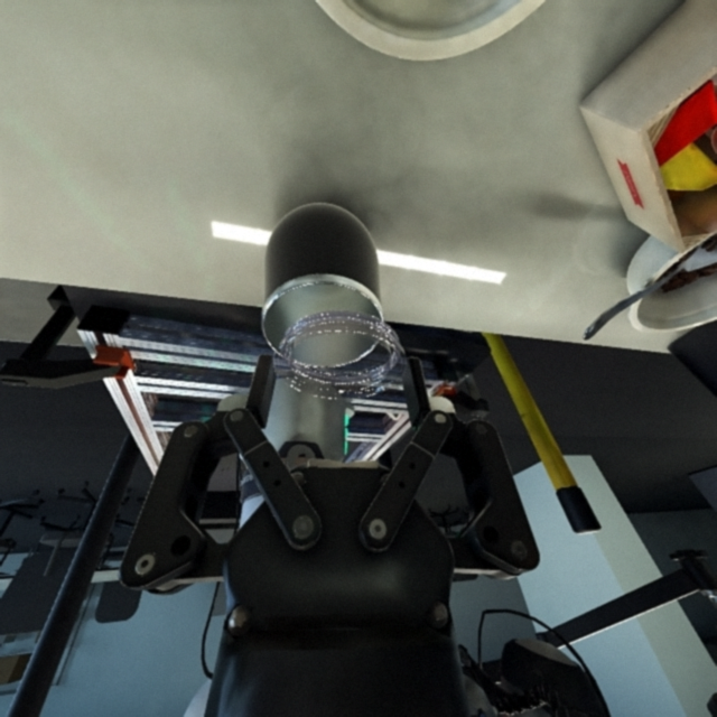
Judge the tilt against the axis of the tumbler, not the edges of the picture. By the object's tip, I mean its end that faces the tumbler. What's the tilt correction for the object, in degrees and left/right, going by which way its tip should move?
4° left
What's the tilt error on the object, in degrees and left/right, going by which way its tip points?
4° right
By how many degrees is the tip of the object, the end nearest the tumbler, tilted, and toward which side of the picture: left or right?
4° to the right
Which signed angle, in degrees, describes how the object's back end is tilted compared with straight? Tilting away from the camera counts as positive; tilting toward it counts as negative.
+5°
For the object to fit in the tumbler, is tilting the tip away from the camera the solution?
Yes
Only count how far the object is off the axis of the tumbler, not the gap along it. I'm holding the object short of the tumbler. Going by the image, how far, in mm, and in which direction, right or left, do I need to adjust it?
10.3 mm, left
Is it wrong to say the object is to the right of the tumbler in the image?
No
